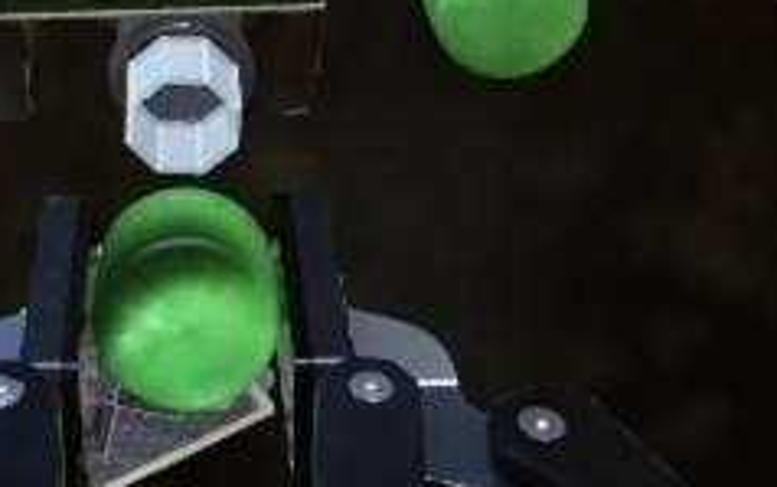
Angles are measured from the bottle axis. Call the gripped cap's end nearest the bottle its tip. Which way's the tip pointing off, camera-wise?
Away from the camera.
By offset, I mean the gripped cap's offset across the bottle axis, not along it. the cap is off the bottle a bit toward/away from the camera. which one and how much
away, 2 mm
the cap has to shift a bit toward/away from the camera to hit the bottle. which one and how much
toward, 2 mm
